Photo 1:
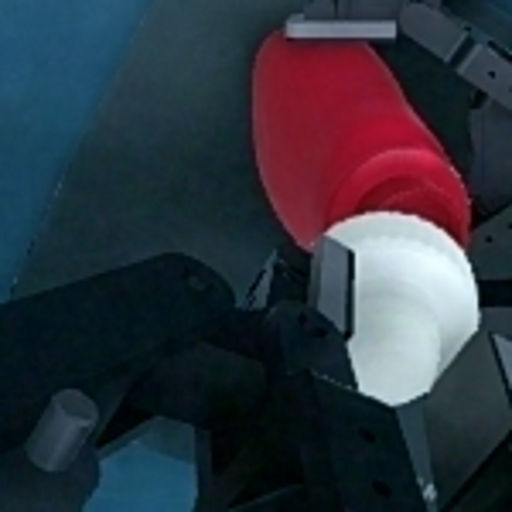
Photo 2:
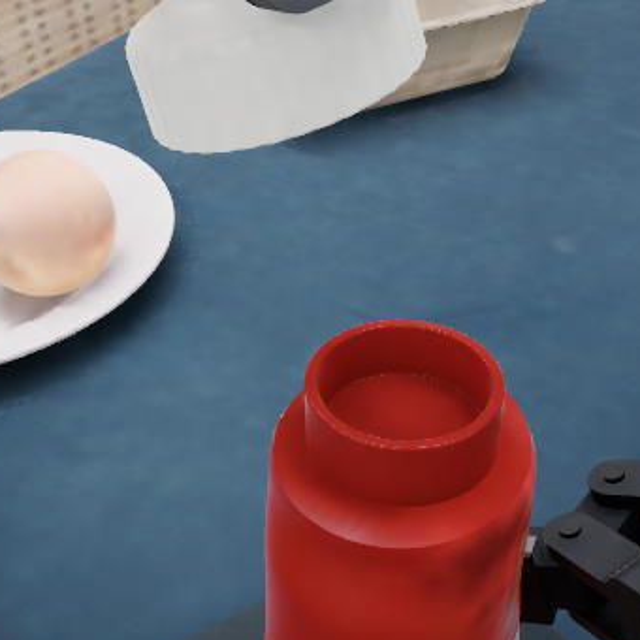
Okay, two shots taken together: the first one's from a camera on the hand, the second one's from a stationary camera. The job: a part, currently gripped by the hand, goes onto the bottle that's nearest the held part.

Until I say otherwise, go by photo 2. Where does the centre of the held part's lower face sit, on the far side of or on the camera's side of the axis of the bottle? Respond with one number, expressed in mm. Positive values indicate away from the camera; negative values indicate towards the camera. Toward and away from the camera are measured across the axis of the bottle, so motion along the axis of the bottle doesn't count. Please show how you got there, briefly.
Photo 2: leading end at (286, 88), bottle at (403, 378)
Photo 1: leading end at (384, 296), bottle at (415, 243)
Let g be the gap along the axis, d the offset away from photo 2's camera, and s the offset to the right in photo 2
s ≈ -16.5 mm
In photo 2 it looks 39.0 mm out along the axis: 0.76 g + 0.65 d + 0.05 s = 39.0
In photo 1 it looks 4.2 mm out along the axis: 0.48 g - 0.85 d + 0.24 s = 4.2
Solving: g = 40.9 mm, d = 13.5 mm
=> 13.5

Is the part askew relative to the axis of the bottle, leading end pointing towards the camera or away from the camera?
Towards

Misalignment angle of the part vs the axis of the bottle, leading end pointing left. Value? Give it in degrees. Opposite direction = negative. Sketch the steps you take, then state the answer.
Leading end at (286, 88)
10 mm back along its center line: (265, 17)
If it were straight, that would be at (283, 16)
The difference has a component of 18.7 px left
At about 7.59 px/mm, that's 18.7 / 7.59 = 2.5 mm
Its back end leans asin(2.5 / 10) = 14° that way, so its leading end points right
=> -14
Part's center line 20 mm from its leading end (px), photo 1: (386, 341)
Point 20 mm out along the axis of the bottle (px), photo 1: (440, 273)
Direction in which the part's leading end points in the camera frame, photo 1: [-0.01, -0.28, 0.96]
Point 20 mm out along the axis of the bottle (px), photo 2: (408, 268)
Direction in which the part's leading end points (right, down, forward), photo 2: [0.30, 0.81, 0.51]
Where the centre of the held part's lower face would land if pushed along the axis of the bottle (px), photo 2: (297, 324)
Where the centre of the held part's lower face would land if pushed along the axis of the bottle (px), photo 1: (339, 229)

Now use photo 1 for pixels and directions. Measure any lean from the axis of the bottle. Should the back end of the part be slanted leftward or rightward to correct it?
It should be slanted rightward.

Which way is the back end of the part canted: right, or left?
It's canted left.
